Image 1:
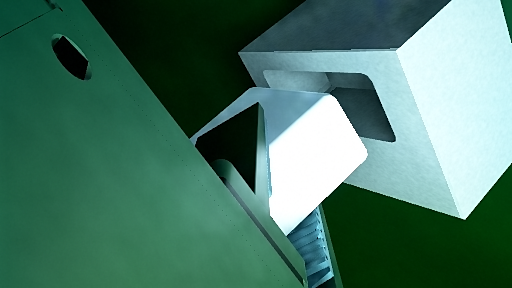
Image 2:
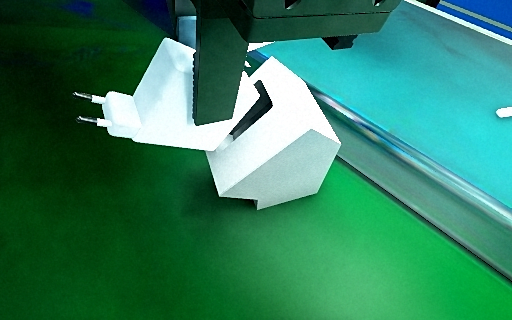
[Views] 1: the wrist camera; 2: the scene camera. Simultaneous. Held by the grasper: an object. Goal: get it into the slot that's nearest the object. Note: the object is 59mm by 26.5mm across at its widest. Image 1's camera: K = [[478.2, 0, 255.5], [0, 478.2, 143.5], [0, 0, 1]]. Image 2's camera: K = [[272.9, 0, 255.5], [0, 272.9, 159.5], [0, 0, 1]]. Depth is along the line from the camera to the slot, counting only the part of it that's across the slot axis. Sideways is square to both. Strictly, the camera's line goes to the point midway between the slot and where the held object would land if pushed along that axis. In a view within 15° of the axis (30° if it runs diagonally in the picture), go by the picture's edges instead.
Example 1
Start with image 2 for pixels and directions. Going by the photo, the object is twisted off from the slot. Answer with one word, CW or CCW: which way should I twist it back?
CW

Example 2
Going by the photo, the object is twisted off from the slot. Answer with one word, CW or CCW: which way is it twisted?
CCW

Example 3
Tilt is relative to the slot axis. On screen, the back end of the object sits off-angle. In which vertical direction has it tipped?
Down

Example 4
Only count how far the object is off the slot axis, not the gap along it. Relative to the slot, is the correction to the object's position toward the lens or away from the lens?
Toward the lens

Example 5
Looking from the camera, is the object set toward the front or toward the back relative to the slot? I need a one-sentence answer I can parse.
It is set toward the back.
